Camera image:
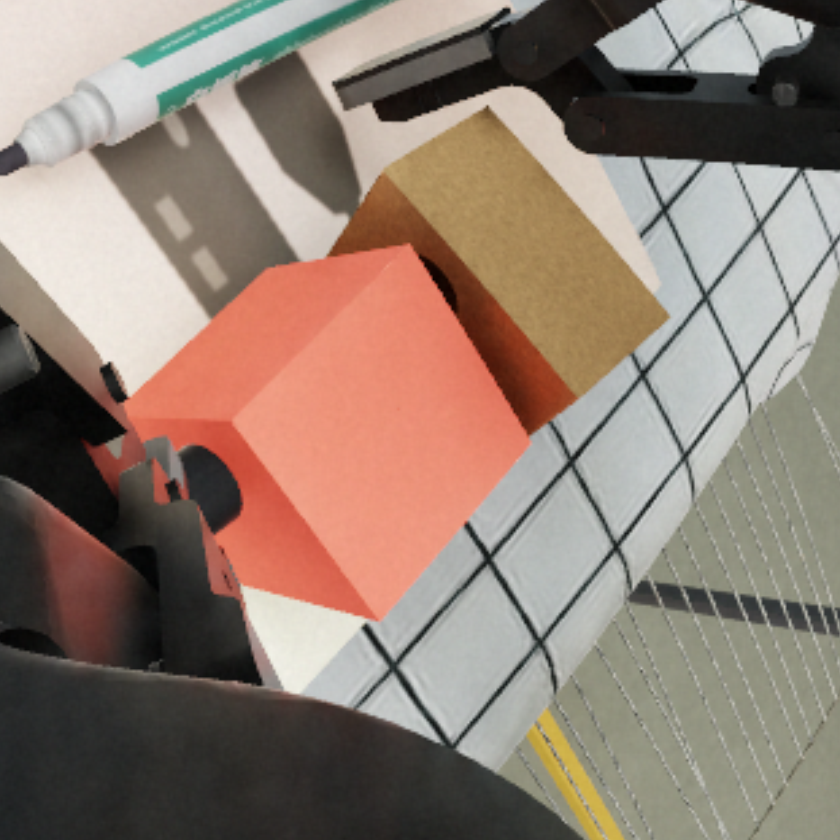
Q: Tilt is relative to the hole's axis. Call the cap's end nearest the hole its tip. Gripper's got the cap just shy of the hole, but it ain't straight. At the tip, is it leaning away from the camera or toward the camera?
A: Away

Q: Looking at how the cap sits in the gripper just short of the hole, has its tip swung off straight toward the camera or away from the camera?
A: Its tip has swung 9° away from the camera.

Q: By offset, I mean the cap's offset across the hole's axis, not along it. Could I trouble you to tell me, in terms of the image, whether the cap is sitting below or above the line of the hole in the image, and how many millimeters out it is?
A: Below, 5.3 mm

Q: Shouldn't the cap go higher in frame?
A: Yes

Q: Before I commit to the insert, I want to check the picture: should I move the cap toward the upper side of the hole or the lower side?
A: Move it toward the upper side in the picture.

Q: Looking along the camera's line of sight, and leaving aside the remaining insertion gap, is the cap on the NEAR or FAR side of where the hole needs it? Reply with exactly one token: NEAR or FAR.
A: NEAR

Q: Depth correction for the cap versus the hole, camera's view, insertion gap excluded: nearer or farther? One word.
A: farther

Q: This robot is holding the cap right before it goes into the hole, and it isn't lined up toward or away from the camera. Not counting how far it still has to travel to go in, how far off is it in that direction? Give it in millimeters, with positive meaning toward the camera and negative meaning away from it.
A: +1.6 mm
